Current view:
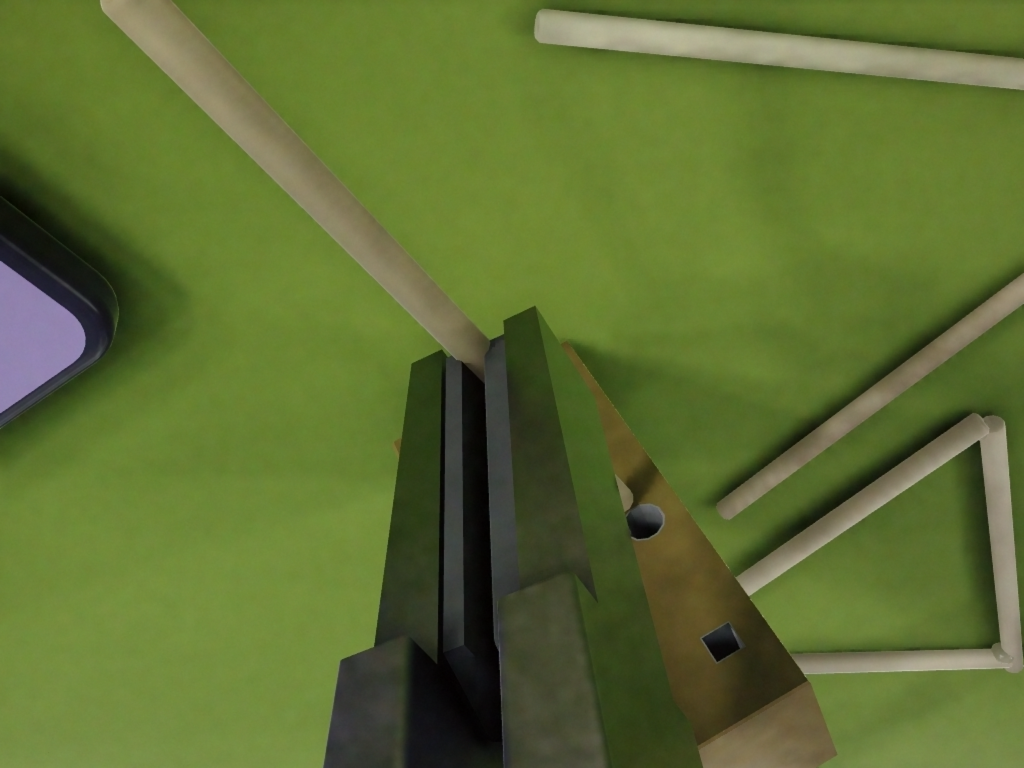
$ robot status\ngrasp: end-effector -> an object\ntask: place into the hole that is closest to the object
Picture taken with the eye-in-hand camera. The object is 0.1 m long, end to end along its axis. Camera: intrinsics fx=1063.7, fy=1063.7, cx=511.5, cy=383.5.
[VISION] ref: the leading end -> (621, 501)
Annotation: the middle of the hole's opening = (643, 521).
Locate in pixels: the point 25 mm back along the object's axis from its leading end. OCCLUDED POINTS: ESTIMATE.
(548, 427)
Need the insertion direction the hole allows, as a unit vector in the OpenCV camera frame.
[0.36, 0.64, 0.68]
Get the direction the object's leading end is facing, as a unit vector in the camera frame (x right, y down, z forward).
[0.44, 0.46, 0.77]
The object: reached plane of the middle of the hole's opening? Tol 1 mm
Yes
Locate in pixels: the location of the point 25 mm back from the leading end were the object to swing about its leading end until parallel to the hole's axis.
(564, 392)
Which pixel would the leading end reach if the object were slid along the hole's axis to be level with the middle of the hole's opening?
(622, 504)
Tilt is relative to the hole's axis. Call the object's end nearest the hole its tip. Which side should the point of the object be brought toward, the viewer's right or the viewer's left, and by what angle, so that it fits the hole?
The viewer's left, 9°
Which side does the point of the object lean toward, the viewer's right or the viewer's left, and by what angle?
The viewer's right, 9°
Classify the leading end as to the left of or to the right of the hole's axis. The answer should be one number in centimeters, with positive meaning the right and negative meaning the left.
-0.15
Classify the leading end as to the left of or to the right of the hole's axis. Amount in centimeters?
0.15 cm left
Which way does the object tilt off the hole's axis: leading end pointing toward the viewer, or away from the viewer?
Away
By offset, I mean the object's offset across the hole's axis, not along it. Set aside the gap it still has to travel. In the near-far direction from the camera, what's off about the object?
It's too far from the camera.
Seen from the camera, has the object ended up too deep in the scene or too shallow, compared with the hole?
Too deep
